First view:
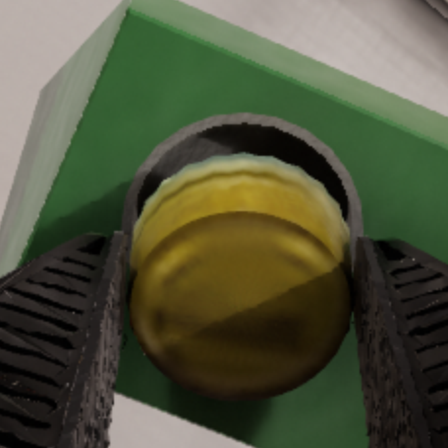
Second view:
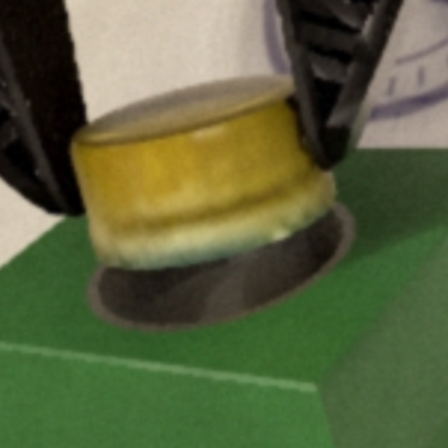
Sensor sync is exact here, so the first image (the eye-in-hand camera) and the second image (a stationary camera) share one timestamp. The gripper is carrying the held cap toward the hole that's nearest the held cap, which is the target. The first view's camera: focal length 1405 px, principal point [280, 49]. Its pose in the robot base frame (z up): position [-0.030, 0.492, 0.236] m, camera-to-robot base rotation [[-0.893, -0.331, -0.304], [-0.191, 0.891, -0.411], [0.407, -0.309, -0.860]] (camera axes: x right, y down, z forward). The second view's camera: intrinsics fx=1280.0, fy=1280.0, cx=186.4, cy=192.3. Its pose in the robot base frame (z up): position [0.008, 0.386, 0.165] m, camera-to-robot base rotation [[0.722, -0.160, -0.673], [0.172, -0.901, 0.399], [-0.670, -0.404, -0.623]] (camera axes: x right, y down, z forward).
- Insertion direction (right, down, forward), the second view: [0.27, 0.88, 0.38]
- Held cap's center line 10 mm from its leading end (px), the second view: [194, 138]
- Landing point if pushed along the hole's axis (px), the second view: [222, 248]
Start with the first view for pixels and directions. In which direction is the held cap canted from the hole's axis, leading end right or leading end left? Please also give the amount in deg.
0°
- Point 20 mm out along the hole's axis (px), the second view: [170, 95]
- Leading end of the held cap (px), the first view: [241, 252]
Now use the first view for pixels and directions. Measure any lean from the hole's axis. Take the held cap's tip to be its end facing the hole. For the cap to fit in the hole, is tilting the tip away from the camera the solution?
Yes
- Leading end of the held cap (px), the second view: [215, 222]
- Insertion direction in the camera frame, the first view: [-0.02, -0.22, 0.97]
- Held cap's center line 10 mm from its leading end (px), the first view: [240, 293]
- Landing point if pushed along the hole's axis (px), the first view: [241, 242]
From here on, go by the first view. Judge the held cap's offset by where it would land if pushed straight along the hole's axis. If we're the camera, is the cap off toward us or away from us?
away from us
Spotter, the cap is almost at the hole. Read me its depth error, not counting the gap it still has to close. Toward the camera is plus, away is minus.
-1.7 mm
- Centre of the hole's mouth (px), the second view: [219, 255]
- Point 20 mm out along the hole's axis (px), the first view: [242, 289]
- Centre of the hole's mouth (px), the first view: [242, 229]
